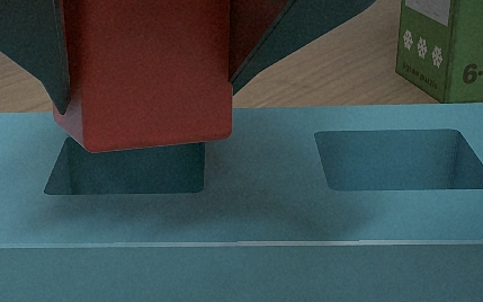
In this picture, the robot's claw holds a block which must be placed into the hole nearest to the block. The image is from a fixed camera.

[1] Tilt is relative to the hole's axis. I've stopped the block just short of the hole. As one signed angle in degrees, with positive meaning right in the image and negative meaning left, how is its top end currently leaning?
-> 1.7°

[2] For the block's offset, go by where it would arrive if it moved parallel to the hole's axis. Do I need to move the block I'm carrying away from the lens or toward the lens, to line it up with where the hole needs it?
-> I need to move it toward the lens.

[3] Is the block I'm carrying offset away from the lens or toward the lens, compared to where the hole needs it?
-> It's offset away from the lens.

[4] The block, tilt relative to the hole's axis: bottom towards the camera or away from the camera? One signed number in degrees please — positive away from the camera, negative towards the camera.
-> -8.2

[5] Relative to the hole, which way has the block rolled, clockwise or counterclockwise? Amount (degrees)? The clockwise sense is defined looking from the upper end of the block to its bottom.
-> 22.8 degrees counterclockwise

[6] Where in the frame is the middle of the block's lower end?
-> (139, 132)

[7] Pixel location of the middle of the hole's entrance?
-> (129, 162)

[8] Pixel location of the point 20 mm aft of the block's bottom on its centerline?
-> (136, 61)

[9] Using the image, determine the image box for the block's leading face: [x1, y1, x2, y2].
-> [53, 113, 234, 155]

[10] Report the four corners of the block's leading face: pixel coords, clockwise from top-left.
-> (53, 124), (181, 113), (234, 140), (87, 155)

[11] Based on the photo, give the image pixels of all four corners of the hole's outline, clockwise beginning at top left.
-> (66, 136), (205, 133), (203, 193), (41, 195)

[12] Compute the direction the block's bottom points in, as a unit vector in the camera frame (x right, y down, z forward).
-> [0.02, 0.95, 0.32]

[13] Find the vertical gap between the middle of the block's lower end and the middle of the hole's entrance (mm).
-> 6.4

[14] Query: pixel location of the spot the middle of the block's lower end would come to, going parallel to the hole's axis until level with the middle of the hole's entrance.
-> (140, 153)

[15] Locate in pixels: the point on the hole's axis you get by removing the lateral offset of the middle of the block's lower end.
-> (128, 140)
